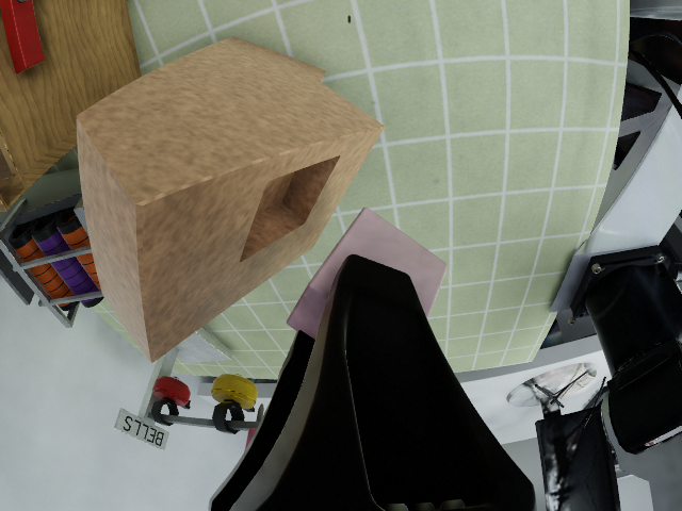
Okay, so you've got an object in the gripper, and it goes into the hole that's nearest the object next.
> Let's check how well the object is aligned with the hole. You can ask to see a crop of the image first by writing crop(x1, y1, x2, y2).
crop(140, 110, 420, 390)
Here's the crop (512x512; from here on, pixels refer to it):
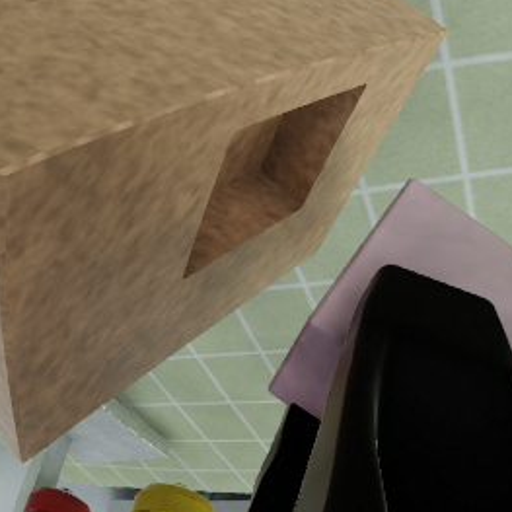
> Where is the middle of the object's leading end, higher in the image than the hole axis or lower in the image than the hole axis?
lower
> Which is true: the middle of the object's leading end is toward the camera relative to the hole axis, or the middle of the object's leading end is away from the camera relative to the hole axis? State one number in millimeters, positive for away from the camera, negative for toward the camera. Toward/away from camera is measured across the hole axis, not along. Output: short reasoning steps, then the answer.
Leading end at (335, 287), hole at (274, 178)
Gap along the axis ≈ 24.5 mm
Pushed straight in, it lands at (240, 200)
Its miss has a component of 10.5 px toward the camera
Scale that way ≈ 1.85 px/mm
Offset = 10.5 / 1.85 = 5.7 mm
Answer: -5.7
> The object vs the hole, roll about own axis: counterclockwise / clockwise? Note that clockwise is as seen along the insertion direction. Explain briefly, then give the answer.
Across its leading end, its midline runs from (282, 361) to (379, 225)
Matched to the hole, that would run from (288, 350) to (371, 237)
So it's rolled about 13° counterclockwise
Answer: counterclockwise
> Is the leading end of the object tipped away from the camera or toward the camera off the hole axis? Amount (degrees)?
toward, 8 deg
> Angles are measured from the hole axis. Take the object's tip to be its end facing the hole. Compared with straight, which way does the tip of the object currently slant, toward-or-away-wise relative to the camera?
Toward the camera
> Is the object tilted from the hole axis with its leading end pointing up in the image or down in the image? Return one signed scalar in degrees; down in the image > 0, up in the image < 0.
8
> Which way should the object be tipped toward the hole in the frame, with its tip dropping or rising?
rising
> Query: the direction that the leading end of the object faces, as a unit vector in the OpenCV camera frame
[-0.82, -0.57, 0.00]
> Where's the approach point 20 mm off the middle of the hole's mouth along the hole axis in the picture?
(348, 244)
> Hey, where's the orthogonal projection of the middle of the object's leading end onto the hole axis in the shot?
(366, 260)
